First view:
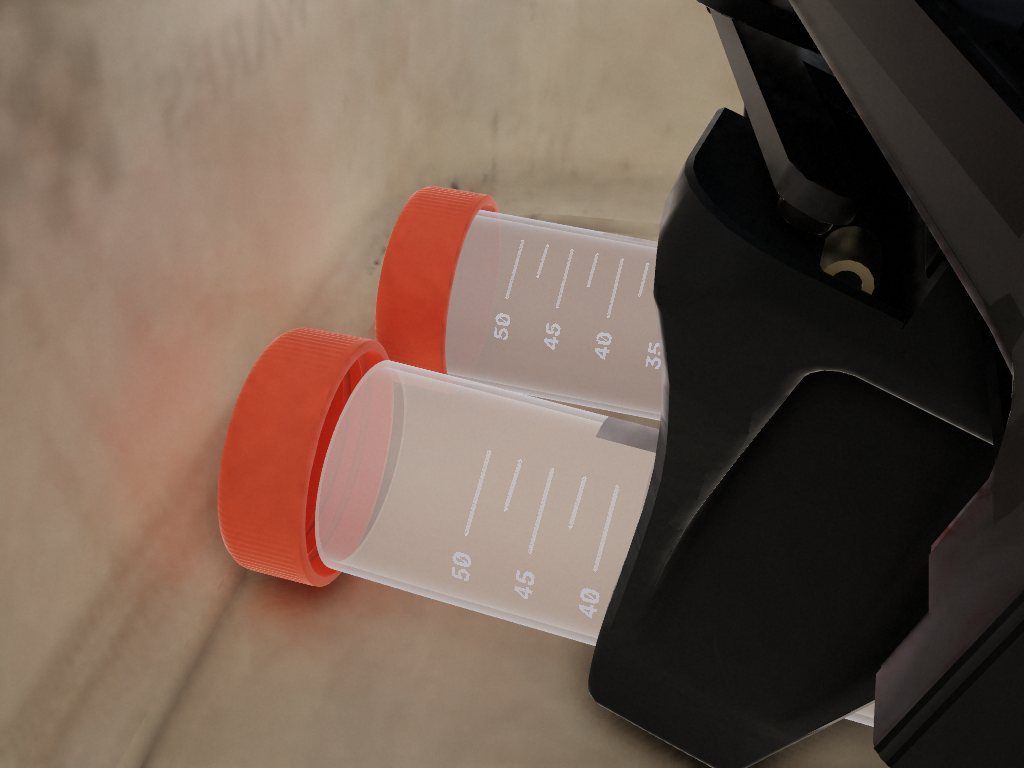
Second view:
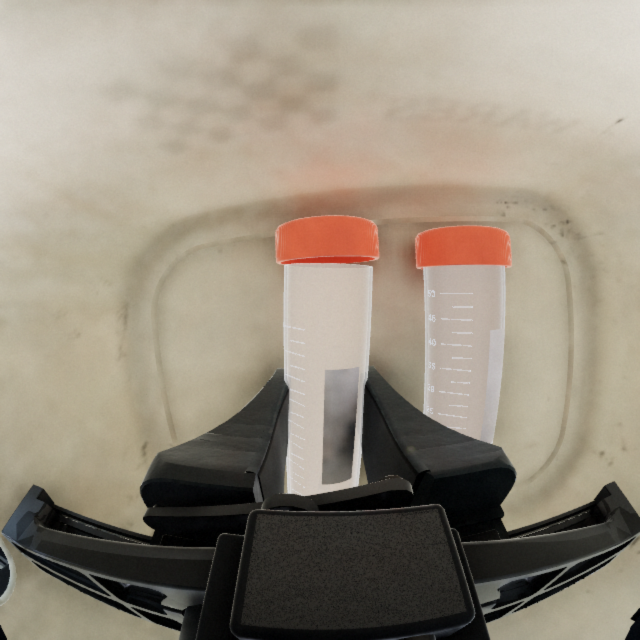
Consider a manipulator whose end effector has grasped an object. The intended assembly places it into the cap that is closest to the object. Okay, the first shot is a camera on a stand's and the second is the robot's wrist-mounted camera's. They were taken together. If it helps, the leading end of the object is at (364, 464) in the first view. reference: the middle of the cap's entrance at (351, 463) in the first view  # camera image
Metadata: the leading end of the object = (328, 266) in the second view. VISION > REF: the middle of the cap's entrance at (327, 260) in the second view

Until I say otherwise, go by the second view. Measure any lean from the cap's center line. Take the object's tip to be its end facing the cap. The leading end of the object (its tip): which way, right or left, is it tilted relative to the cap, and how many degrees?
Right, 4°

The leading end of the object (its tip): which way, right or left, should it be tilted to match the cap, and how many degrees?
Left, 4°

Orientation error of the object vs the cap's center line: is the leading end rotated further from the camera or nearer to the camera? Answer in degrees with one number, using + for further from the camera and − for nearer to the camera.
-1

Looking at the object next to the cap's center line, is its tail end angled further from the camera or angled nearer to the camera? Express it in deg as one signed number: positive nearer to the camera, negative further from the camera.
-1
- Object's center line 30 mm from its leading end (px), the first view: (570, 521)
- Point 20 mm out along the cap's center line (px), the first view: (489, 493)
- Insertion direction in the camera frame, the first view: [-0.96, -0.19, 0.18]
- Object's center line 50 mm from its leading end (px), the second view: (325, 406)
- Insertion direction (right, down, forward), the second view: [-0.05, -0.99, -0.10]
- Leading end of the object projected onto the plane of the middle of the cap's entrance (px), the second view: (328, 260)
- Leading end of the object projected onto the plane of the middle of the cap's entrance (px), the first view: (352, 461)
